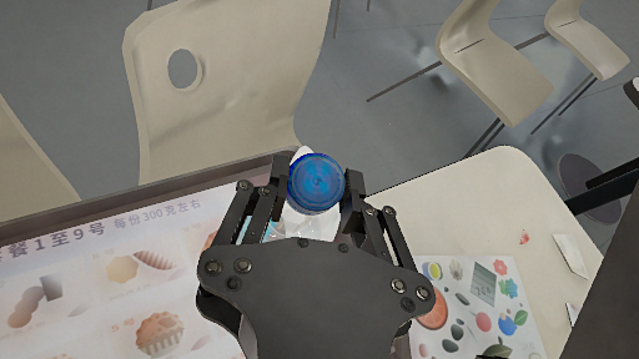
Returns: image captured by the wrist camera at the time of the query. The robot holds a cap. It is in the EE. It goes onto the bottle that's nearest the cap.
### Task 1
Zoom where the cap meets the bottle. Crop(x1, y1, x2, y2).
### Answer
crop(230, 130, 360, 260)
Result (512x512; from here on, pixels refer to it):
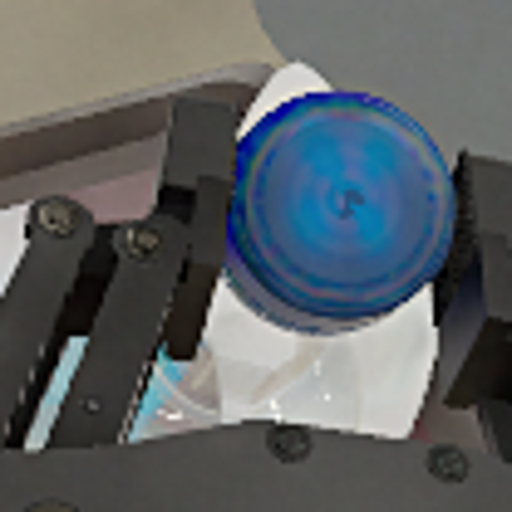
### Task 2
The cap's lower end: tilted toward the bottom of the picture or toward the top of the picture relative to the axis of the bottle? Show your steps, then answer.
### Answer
Lower end at (317, 225)
10 mm back along its center line: (333, 211)
If it were straight, that would be at (341, 194)
The difference has a component of 17.1 px toward the bottom of the picture
At about 6.55 px/mm, that's 17.1 / 6.55 = 2.6 mm
Its tail end leans asin(2.6 / 10) = 15° that way, so its lower end points toward the top of the picture
Answer: up
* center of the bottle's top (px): (257, 299)
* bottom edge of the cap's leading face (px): (309, 336)
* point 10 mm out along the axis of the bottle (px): (276, 273)
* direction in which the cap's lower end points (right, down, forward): [-0.24, 0.22, 0.95]
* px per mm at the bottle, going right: 6.2
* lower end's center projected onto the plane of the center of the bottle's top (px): (261, 300)
